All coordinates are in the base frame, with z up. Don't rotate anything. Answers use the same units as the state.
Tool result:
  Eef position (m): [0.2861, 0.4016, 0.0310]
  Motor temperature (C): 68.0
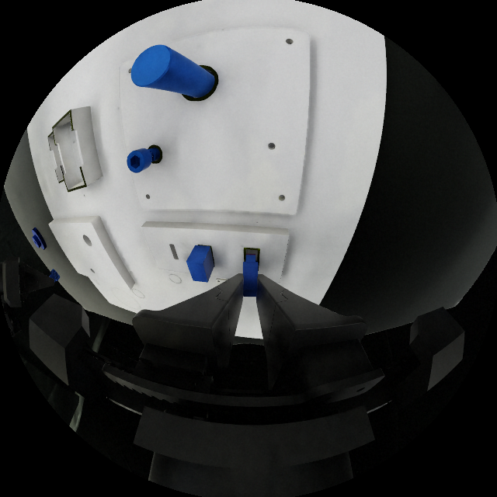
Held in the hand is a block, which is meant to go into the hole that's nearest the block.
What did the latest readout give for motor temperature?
68.0 C

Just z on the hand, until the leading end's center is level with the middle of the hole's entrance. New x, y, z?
[0.2861, 0.4016, 0.0287]
